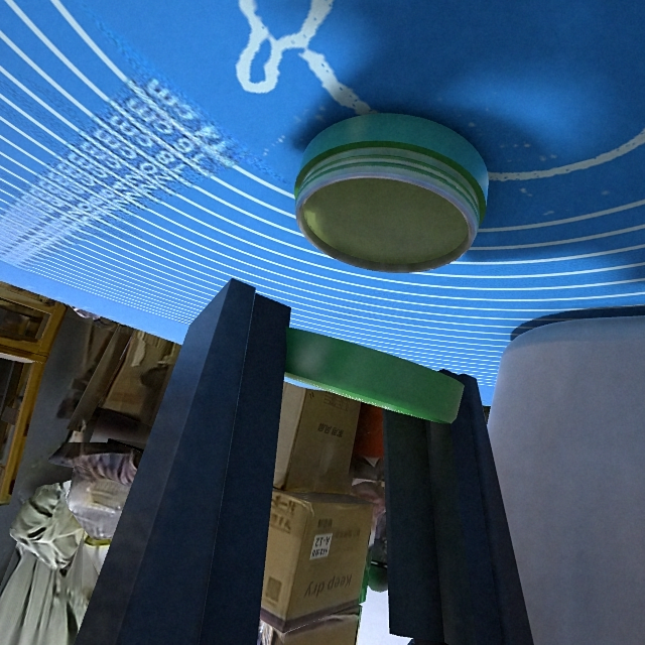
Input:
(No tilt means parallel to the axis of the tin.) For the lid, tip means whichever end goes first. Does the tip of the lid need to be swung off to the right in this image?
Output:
No.
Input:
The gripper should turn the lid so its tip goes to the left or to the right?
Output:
So the tip goes to the left.
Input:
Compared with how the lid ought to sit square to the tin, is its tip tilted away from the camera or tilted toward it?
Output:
Toward it
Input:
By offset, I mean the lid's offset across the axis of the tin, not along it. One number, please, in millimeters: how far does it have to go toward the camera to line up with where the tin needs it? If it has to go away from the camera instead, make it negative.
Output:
+5.2 mm
